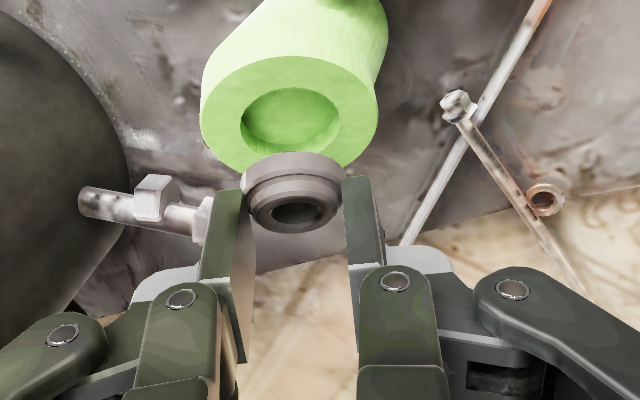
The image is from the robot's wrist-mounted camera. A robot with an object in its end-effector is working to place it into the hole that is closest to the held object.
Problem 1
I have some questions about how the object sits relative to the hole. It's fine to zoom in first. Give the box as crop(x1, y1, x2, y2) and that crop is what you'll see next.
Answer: crop(170, 10, 410, 250)
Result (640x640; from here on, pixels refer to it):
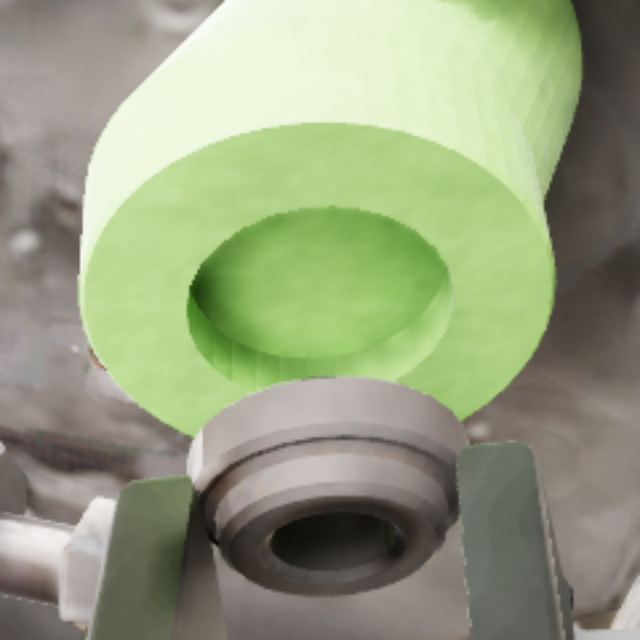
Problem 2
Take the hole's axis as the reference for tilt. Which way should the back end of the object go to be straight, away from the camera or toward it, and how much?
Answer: Toward the camera, 8 degrees.
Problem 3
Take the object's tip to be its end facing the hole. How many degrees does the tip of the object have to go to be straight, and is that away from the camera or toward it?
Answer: 8°, away from the camera
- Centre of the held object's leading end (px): (328,451)
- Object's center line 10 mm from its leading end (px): (333,549)
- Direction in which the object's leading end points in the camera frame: [-0.07, -0.86, 0.50]
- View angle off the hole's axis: 45°
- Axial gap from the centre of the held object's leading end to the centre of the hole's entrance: 17 mm
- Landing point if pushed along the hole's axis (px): (319,314)
